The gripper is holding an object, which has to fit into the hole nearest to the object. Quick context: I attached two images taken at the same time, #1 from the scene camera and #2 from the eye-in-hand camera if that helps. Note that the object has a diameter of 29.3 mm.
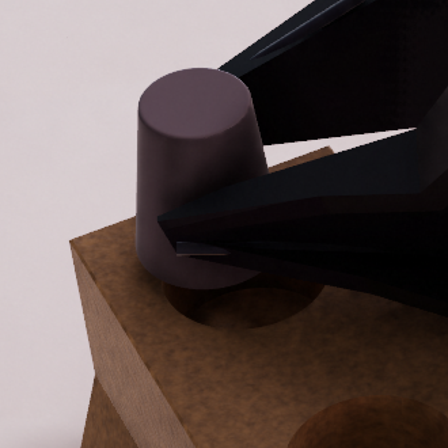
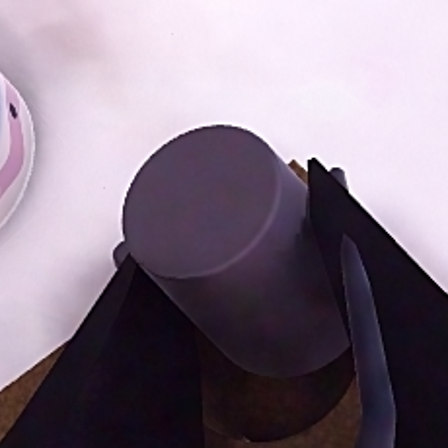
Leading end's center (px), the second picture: [286, 292]
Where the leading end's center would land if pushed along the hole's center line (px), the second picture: [292, 298]
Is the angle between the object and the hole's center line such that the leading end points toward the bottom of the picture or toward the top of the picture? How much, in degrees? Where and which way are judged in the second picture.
Up, 1.5 deg
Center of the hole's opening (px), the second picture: [263, 346]
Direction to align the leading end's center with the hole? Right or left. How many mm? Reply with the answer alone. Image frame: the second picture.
Left, 5.4 mm
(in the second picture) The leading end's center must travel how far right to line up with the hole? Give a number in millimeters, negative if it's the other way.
-5.4
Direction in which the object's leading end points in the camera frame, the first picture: [0.08, 0.71, 0.69]
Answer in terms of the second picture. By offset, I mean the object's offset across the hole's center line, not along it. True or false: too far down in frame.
False
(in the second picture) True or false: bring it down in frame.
True
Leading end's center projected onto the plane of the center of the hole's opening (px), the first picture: [211, 250]
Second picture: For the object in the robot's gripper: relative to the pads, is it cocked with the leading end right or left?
Left
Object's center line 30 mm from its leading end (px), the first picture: [196, 121]
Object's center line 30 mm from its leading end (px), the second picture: [212, 213]
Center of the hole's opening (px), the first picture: [245, 270]
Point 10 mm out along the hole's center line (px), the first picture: [240, 232]
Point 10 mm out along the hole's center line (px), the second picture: [241, 328]
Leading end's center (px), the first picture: [209, 238]
